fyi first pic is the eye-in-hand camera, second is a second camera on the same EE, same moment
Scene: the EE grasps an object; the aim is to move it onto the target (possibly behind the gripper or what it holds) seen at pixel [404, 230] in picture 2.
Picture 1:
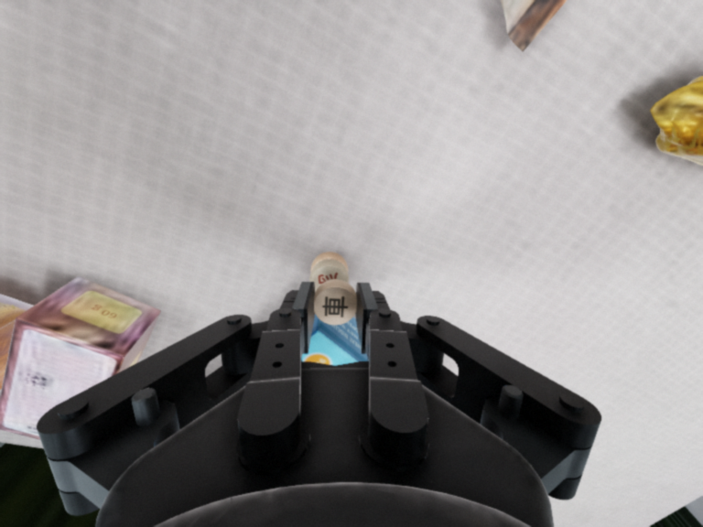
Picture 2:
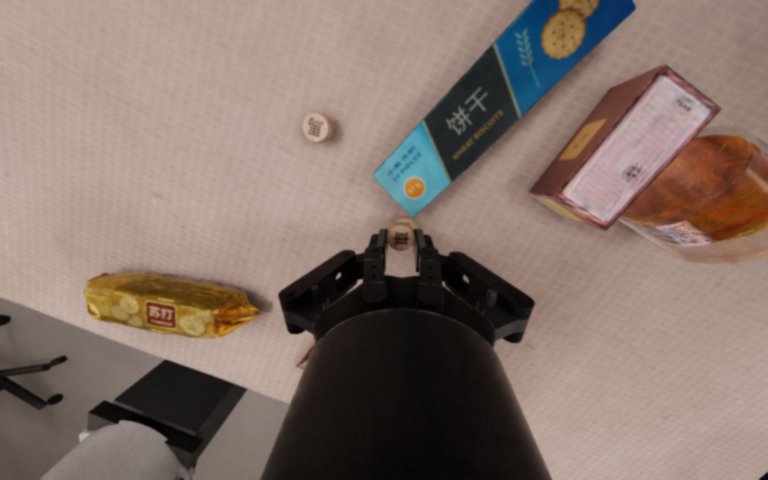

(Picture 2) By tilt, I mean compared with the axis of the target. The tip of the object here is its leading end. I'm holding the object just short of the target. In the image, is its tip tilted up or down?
Up
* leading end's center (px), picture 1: [335, 297]
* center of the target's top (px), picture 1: [329, 283]
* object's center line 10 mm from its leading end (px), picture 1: [335, 306]
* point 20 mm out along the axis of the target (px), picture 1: [328, 300]
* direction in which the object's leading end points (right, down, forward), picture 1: [-0.04, -0.35, 0.93]
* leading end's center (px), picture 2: [400, 234]
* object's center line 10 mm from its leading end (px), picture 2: [400, 238]
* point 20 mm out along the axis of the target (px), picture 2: [404, 235]
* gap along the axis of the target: 16.6 mm
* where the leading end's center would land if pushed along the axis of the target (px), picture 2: [400, 230]
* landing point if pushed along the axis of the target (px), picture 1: [335, 283]
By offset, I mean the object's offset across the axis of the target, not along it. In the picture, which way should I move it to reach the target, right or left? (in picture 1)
left
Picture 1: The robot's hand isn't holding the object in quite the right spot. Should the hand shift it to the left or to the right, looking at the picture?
It should shift it to the left.
